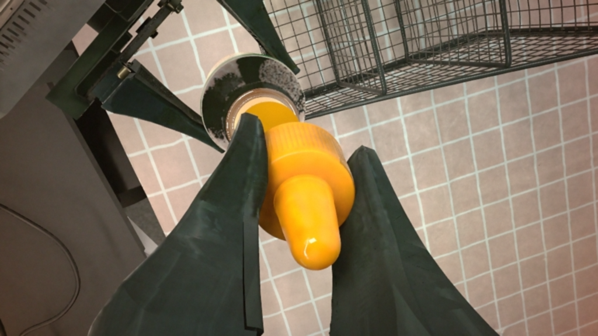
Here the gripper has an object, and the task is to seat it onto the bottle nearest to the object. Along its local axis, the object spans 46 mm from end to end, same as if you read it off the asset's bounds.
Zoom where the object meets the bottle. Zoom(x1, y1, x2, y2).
zoom(140, 30, 400, 290)
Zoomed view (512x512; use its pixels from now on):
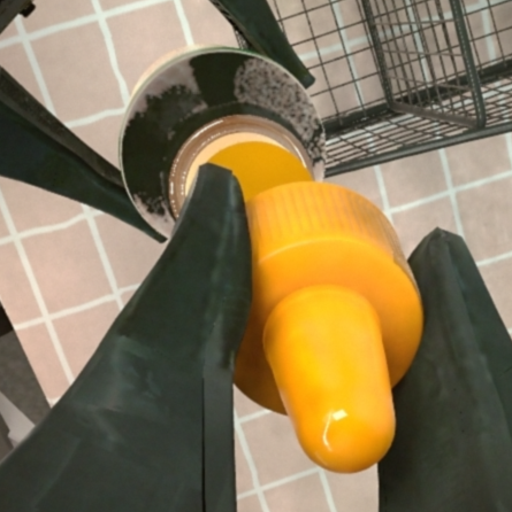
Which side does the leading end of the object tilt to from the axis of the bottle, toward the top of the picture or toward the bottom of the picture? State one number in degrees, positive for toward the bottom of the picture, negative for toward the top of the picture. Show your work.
Leading end at [305, 273]
30 mm back along its center line: [330, 374]
If it were straight, that would be at [345, 335]
The difference has a component of 39.6 px toward the bottom of the picture
At about 7.3 px/mm, that's 39.6 / 7.3 = 5.4 mm
Its tail end leans asin(5.4 / 30) = 10° that way, so its leading end points toward the top of the picture
Answer: -10
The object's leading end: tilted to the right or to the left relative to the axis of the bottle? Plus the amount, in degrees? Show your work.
Leading end at [305, 273]
30 mm back along its center line: [330, 374]
If it were straight, that would be at [345, 335]
The difference has a component of 13.8 px to the left
At about 7.65 px/mm, that's 13.8 / 7.65 = 1.8 mm
Its tail end leans asin(1.8 / 30) = 3° that way, so its leading end points to the right
Answer: 3° right
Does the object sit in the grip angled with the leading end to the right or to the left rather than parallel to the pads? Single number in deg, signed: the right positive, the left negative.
0
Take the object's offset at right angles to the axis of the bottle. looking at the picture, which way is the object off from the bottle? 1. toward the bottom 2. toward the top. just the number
1
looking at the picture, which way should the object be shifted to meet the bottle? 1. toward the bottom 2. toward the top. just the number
2
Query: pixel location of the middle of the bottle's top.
[253, 206]
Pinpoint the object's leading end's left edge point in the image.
[205, 275]
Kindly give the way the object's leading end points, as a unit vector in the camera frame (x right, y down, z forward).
[-0.12, -0.44, 0.89]
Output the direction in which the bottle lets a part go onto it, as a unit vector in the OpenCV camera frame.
[-0.18, -0.26, 0.95]
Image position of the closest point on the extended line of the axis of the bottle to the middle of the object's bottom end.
[278, 247]
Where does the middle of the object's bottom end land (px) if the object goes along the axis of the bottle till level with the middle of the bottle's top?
[275, 227]
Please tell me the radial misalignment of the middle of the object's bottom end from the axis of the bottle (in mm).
6.2
